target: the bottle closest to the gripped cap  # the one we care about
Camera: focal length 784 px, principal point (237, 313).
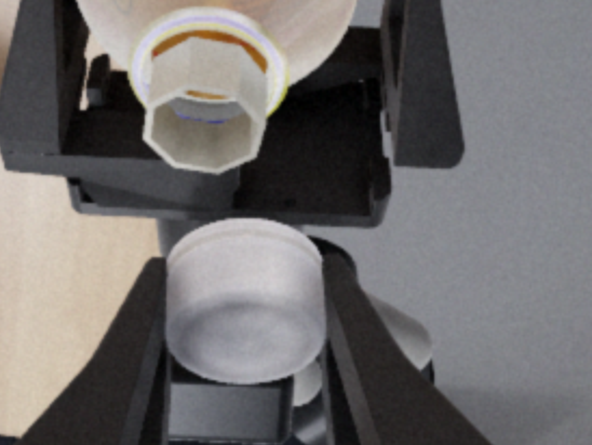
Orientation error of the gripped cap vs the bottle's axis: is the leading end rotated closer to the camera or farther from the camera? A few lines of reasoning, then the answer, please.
If it were straight, the gripped cap would be seen about 56° from end-on
It's seen about 49° from end-on
Its tail end leans 56 - 49 = 7° closer to the camera, so its leading end points farther from the camera
Final answer: farther

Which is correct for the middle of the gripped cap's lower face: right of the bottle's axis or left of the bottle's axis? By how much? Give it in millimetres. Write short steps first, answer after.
Leading end at (244, 274), bottle at (203, 131)
Gap along the axis ≈ 23.3 mm
Pushed straight on, it lands at (248, 179)
Its miss has a component of 47.7 px right
Scale that way ≈ 5.08 px/mm
Offset = 47.7 / 5.08 = 9.4 mm
Final answer: 9.4 mm right

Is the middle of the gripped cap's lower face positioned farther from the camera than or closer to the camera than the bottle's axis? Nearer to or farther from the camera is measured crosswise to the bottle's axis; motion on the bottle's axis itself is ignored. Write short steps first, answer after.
Leading end at (244, 274), bottle at (203, 131)
Gap along the axis ≈ 23.3 mm
Pushed straight on, it lands at (248, 179)
Its miss has a component of 44.6 px farther from the camera
Scale that way ≈ 3.5 px/mm
Offset = 44.6 / 3.5 = 12.7 mm
Final answer: farther
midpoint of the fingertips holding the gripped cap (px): (244, 277)
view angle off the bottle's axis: 46°
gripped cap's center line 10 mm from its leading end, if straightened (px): (242, 319)
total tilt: 7°
